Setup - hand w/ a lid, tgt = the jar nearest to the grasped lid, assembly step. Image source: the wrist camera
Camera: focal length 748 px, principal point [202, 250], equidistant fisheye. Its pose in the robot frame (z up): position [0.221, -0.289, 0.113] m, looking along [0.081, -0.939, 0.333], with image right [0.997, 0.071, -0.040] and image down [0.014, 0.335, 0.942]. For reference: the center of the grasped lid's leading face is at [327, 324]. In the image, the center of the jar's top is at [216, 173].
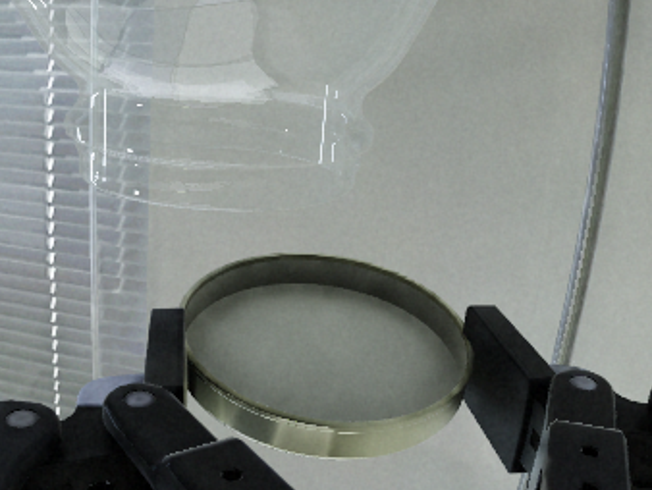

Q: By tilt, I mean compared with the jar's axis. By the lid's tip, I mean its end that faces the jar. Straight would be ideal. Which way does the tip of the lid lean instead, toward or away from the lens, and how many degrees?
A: Toward the lens, 9°
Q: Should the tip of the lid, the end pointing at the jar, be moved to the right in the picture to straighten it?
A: No
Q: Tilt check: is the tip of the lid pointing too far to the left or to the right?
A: right
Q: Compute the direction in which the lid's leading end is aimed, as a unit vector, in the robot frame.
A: [0.00, 0.16, -0.99]
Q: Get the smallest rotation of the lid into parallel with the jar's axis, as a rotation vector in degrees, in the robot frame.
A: [-9, 0, 0]
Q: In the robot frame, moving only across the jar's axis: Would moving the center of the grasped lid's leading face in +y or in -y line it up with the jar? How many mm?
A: -y, 7 mm
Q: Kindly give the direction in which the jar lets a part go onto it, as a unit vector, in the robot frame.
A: [0.00, 0.00, -1.00]
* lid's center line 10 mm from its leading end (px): [321, 360]
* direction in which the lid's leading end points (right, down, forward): [0.05, -0.88, -0.48]
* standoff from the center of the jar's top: 32 mm
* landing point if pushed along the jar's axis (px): [342, 184]
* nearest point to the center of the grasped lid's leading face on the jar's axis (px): [210, 311]
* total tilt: 9°
